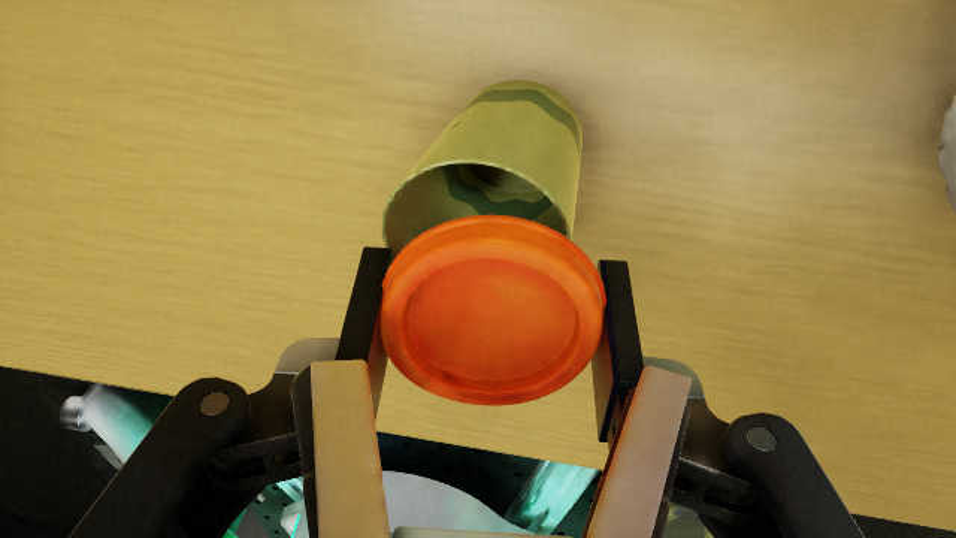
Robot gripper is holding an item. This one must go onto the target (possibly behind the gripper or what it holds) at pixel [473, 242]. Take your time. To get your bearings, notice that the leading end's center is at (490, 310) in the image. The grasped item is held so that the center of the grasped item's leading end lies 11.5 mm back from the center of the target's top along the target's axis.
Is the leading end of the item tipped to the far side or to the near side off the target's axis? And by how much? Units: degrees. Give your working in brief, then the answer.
Leading end at (490, 310)
10 mm back along its center line: (487, 340)
If it were straight, that would be at (482, 342)
The difference has a component of 3.1 px to the near side
At about 3.01 px/mm, that's 3.1 / 3.01 = 1.0 mm
Its rear end leans asin(1.0 / 10) = 6° that way, so its leading end points to the far side
So: far side, 6°
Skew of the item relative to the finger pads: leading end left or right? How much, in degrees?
right, 1°
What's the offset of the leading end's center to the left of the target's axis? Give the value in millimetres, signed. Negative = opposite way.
-7.6
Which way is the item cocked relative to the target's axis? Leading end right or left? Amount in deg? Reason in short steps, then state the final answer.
Leading end at (490, 310)
10 mm back along its center line: (487, 340)
If it were straight, that would be at (482, 342)
The difference has a component of 4.3 px right
At about 4.57 px/mm, that's 4.3 / 4.57 = 0.9 mm
Its rear end leans asin(0.9 / 10) = 5° that way, so its leading end points left
So: left, 5°
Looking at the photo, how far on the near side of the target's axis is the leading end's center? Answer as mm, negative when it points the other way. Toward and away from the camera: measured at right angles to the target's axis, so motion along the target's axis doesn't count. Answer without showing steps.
-8.5
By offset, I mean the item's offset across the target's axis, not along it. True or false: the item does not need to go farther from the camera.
True
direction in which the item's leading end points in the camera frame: [0.07, -0.61, 0.79]
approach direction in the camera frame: [0.18, -0.66, 0.73]
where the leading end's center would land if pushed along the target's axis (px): (497, 276)
